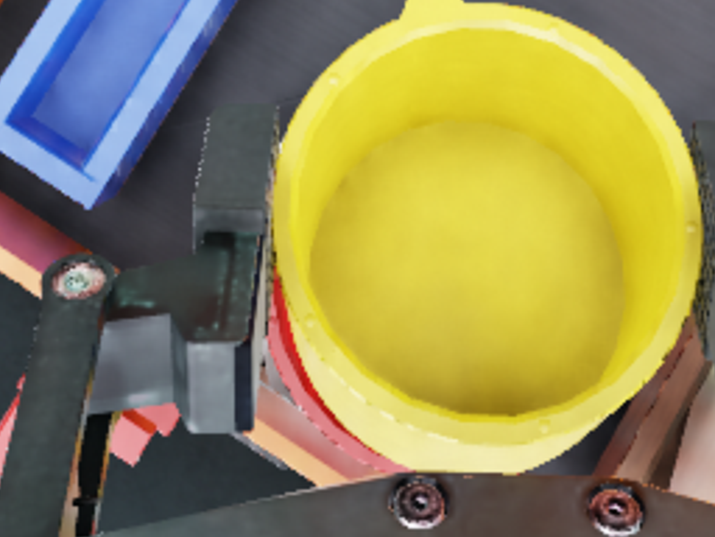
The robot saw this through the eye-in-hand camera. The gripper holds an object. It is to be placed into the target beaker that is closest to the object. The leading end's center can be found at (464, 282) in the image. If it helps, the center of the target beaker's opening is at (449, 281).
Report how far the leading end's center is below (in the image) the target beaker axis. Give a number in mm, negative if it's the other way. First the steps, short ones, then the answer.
Leading end at (464, 282), target beaker at (449, 281)
Gap along the axis ≈ 18.5 mm
Pushed straight in, it lands at (459, 263)
Its miss has a component of 18.7 px up in the image
Scale that way ≈ 7.15 px/mm
Offset = 18.7 / 7.15 = 2.6 mm
So: -2.6
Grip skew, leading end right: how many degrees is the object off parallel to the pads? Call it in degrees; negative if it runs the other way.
0
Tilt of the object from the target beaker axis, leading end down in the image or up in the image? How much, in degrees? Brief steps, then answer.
Leading end at (464, 282)
30 mm back along its center line: (479, 234)
If it were straight, that would be at (475, 322)
The difference has a component of 86.5 px up in the image
At about 8.98 px/mm, that's 86.5 / 8.98 = 9.6 mm
Its tail end leans asin(9.6 / 30) = 19° that way, so its leading end points down in the image
So: 19 degrees down
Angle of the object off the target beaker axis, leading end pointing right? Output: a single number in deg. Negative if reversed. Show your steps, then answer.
Leading end at (464, 282)
30 mm back along its center line: (479, 234)
If it were straight, that would be at (475, 322)
The difference has a component of 5.6 px right
At about 8.55 px/mm, that's 5.6 / 8.55 = 0.7 mm
Its tail end leans asin(0.7 / 30) = 1° that way, so its leading end points left
So: -1
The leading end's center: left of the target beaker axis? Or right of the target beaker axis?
Right
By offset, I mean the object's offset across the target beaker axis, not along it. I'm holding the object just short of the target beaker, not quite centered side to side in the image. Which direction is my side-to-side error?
Rightward.
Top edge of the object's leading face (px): (459, 107)
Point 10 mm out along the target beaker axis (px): (451, 292)
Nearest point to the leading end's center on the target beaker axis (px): (453, 303)
